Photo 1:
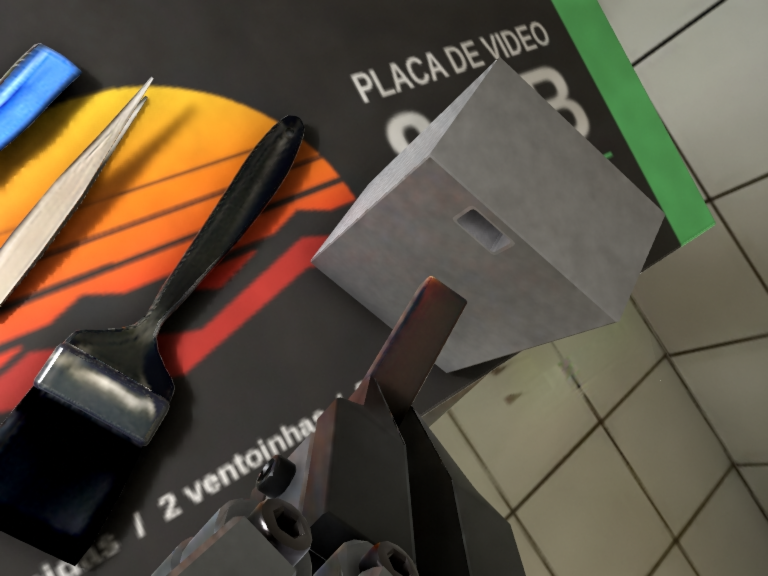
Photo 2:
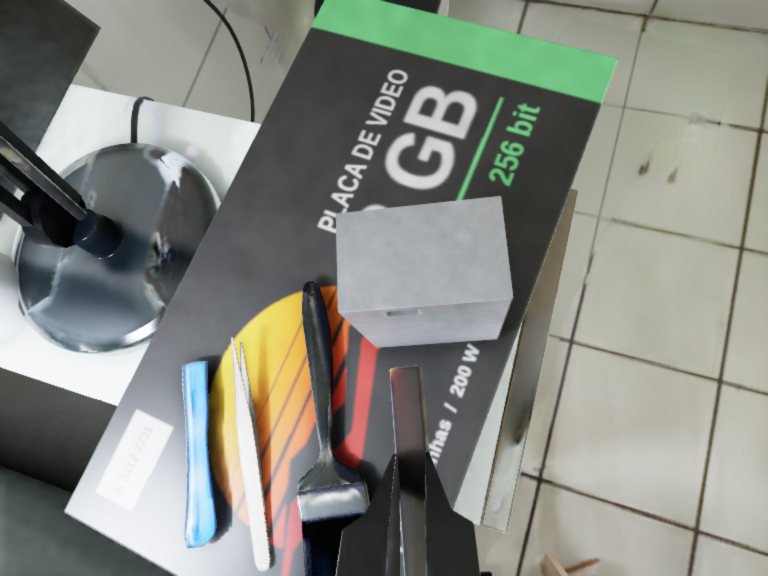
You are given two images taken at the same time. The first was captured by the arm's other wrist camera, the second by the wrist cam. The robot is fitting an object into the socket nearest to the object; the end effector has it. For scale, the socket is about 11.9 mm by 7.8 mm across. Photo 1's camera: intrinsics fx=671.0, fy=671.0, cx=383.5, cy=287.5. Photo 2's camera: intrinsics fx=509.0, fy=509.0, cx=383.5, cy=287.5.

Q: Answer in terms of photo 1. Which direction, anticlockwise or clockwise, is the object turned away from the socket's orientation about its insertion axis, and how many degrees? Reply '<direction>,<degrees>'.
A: anticlockwise,7.5

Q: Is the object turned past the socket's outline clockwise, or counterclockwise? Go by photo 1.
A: counterclockwise

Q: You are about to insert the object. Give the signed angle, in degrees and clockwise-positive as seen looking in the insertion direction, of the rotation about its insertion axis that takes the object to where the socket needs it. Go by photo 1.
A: +7.5°

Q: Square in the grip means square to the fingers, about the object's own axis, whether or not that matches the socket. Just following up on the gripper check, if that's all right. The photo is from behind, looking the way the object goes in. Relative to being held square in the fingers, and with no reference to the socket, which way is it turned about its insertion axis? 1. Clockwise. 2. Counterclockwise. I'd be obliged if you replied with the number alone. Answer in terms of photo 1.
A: 2

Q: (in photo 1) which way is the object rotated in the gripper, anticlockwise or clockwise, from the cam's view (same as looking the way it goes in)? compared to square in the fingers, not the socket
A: anticlockwise

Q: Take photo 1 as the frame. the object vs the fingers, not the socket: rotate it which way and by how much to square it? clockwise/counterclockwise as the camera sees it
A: clockwise, 8.4°
